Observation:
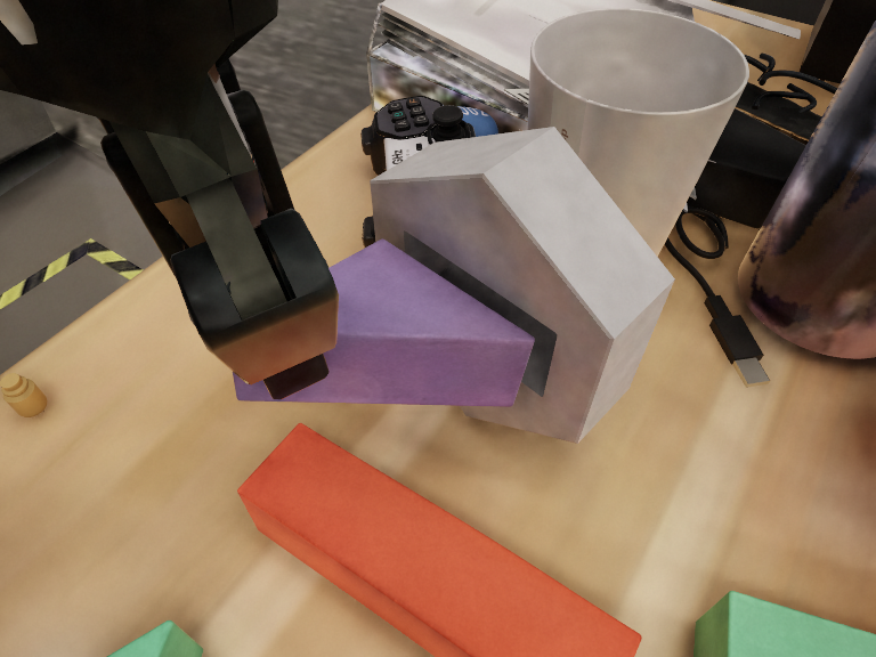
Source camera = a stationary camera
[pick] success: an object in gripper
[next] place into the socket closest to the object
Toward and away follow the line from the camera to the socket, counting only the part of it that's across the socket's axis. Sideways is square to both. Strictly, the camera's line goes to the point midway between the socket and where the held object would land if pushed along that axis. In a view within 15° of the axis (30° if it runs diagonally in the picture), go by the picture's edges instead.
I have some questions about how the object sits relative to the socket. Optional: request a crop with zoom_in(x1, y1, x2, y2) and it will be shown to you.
zoom_in(150, 120, 580, 550)
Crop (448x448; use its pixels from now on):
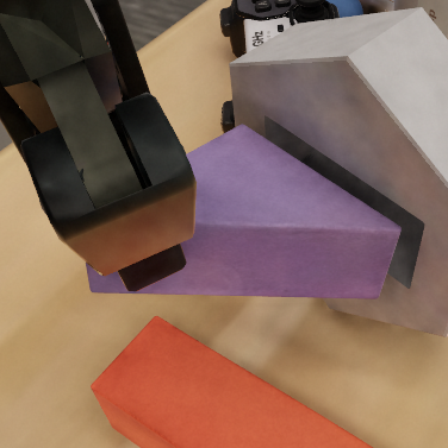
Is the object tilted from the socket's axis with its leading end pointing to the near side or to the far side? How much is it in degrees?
9° to the far side
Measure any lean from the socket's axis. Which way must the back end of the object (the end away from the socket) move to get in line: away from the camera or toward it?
Away from the camera
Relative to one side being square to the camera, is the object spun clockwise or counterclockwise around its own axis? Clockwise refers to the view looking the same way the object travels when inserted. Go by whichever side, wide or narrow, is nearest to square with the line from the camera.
counterclockwise
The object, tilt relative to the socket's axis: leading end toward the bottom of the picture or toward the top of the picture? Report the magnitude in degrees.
1° down
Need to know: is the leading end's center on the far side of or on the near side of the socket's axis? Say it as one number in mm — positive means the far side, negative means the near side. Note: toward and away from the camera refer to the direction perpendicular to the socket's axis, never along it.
+5.0
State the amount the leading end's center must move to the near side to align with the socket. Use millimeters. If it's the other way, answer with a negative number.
+5.0
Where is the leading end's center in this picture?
(311, 208)
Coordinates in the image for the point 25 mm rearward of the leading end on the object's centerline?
(266, 242)
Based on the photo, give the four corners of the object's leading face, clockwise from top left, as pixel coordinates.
(242, 121), (404, 226), (380, 297), (237, 194)
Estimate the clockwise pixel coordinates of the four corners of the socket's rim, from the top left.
(264, 114), (425, 222), (409, 289), (268, 185)
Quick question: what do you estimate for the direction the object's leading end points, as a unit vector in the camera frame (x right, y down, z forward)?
[0.65, -0.49, 0.59]
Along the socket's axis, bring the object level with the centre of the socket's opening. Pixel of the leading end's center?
(325, 197)
